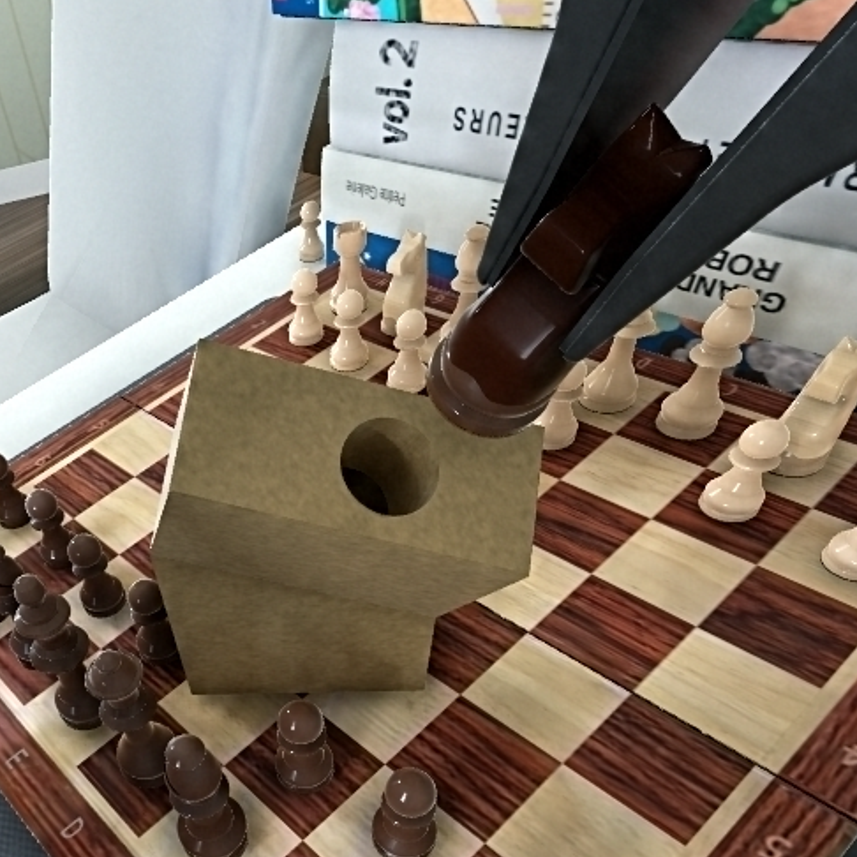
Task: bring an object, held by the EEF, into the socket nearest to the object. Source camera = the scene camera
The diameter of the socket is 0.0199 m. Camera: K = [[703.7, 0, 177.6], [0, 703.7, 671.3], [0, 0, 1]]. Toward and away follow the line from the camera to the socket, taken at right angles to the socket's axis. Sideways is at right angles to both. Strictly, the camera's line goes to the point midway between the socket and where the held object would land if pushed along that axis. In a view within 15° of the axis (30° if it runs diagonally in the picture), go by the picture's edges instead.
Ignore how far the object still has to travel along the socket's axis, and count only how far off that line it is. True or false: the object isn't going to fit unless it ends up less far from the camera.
True

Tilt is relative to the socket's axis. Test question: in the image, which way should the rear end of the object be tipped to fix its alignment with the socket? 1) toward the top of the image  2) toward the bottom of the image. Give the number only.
2

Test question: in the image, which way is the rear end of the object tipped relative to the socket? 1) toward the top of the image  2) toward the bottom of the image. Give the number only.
1

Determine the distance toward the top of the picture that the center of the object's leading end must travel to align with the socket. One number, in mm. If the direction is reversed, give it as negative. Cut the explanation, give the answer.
+1.5

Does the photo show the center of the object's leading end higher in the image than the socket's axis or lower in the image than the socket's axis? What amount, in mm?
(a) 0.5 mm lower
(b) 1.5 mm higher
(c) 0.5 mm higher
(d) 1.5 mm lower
d
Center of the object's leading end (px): [484, 386]
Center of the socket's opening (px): [390, 466]
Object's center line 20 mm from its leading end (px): [560, 280]
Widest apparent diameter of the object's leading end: 123 px
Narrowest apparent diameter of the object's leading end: 98 px
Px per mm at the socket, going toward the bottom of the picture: 5.2
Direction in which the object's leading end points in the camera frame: [-0.05, 0.27, 0.96]
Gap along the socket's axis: 28.4 mm
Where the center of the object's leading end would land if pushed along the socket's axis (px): [401, 466]
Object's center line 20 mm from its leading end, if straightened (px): [575, 299]
